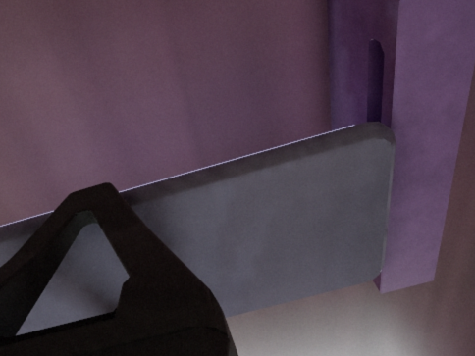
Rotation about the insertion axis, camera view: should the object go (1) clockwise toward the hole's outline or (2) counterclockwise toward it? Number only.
2
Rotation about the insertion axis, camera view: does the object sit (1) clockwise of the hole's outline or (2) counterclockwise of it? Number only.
1
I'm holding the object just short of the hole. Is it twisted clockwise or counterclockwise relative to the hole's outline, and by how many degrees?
Clockwise, 1.8 degrees.
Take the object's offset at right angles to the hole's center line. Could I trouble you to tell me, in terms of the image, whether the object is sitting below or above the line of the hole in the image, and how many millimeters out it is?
Below, 22 mm
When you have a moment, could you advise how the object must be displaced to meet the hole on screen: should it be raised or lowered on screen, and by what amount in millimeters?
Raised, 22 mm
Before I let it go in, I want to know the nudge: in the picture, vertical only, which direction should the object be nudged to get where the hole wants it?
Up
